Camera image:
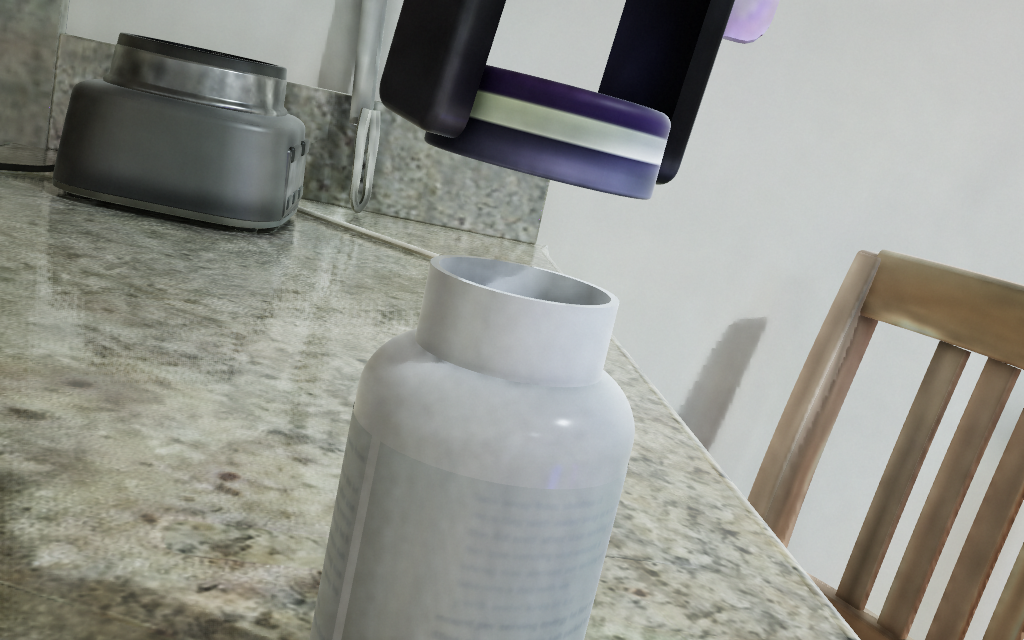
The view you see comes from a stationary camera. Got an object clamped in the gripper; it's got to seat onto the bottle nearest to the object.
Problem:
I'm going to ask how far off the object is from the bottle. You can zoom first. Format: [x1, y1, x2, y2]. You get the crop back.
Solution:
[350, 20, 700, 370]
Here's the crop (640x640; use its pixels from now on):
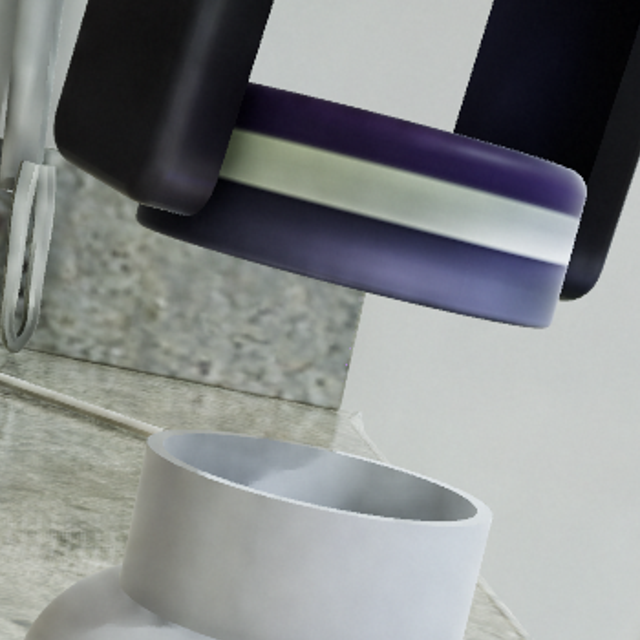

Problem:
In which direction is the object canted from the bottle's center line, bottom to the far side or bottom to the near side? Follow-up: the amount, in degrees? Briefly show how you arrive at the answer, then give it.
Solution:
If it were straight, the object would be seen about 86° from end-on
It's seen about 87° from end-on
Its top leans 87 - 86 = 1° to the far side, so its bottom points to the near side
Answer: 1° to the near side

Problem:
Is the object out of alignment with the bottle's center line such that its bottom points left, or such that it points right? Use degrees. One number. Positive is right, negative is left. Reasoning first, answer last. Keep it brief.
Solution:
Bottom at (342, 275)
10 mm back along its center line: (369, 169)
If it were straight, that would be at (365, 168)
The difference has a component of 3.8 px right
At about 10.79 px/mm, that's 3.8 / 10.79 = 0.4 mm
Its top leans asin(0.4 / 10) = 2° that way, so its bottom points left
Answer: -2

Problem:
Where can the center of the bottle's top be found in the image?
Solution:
(320, 475)

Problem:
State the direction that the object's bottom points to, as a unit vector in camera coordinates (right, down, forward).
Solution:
[-0.25, 0.95, 0.19]

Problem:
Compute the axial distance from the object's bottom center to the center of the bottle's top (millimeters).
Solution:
19.2

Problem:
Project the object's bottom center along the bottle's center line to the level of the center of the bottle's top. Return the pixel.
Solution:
(299, 472)
